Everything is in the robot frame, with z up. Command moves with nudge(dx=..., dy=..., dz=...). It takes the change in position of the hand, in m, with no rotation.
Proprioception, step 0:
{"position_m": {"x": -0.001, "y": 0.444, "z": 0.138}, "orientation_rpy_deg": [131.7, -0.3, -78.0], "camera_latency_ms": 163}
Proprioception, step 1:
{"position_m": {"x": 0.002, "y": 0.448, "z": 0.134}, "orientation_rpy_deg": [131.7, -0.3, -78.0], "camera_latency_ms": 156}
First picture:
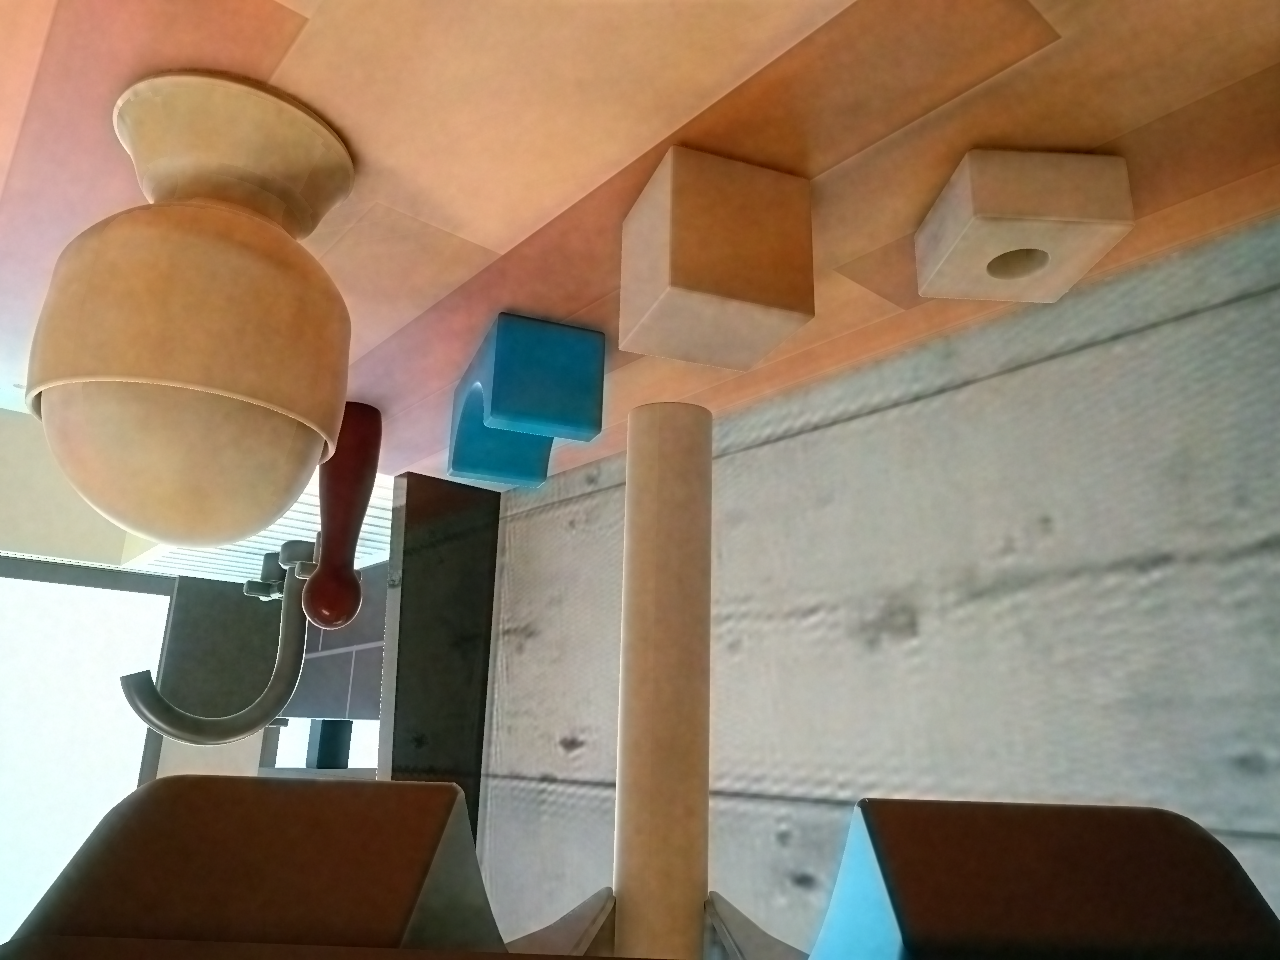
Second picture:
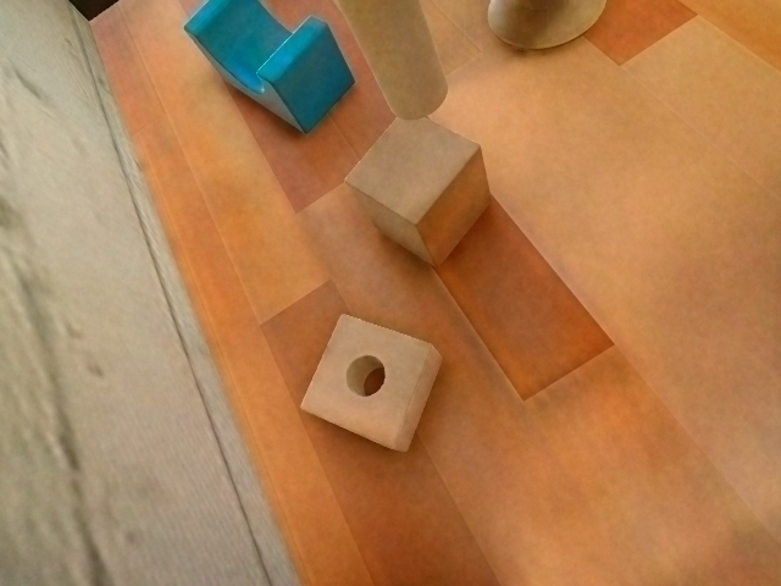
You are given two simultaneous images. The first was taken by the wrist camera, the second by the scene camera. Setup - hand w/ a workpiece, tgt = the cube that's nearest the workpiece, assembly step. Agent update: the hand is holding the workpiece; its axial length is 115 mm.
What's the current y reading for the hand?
0.448
